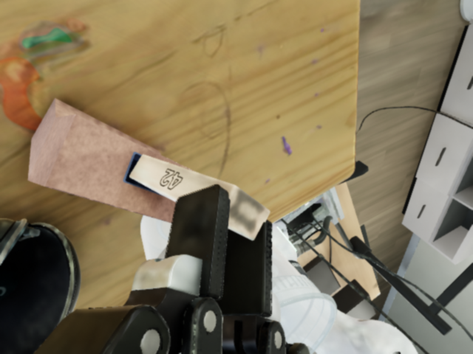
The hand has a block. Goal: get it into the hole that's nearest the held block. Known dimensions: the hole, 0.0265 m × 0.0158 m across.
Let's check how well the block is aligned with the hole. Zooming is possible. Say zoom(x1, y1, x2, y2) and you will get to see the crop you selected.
zoom(70, 90, 270, 290)
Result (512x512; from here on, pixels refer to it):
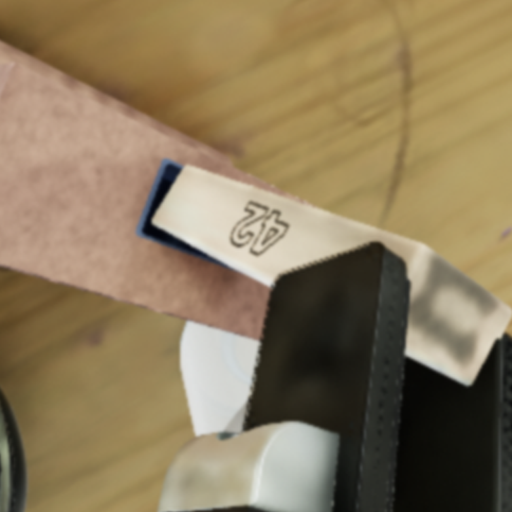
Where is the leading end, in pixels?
x=213, y=219
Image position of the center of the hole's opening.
x=207, y=218
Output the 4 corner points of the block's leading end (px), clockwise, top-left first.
x=184, y=162, x=271, y=217, x=240, y=272, x=148, y=221
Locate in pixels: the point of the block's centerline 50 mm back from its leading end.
x=351, y=278
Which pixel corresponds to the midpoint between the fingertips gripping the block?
x=402, y=305
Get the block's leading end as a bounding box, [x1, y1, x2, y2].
[148, 162, 271, 272]
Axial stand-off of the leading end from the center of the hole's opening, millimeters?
2 mm
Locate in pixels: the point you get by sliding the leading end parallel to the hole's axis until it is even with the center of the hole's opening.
x=207, y=218
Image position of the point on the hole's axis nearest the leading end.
x=212, y=219
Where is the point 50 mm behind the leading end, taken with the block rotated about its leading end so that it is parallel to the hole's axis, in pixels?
x=370, y=243
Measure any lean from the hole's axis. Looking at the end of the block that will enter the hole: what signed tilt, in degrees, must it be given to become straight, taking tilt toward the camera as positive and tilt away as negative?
3.1°
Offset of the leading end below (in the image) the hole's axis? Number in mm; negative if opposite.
0
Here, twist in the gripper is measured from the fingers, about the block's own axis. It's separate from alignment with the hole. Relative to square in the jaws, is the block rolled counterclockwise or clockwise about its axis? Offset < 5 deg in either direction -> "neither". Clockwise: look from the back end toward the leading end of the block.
neither
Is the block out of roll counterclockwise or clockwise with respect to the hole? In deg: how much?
clockwise, 7.5 deg
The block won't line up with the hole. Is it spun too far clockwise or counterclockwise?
It's spun 7.5° too far clockwise.
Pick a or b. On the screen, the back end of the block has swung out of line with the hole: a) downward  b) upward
a
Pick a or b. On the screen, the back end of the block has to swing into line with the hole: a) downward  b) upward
b
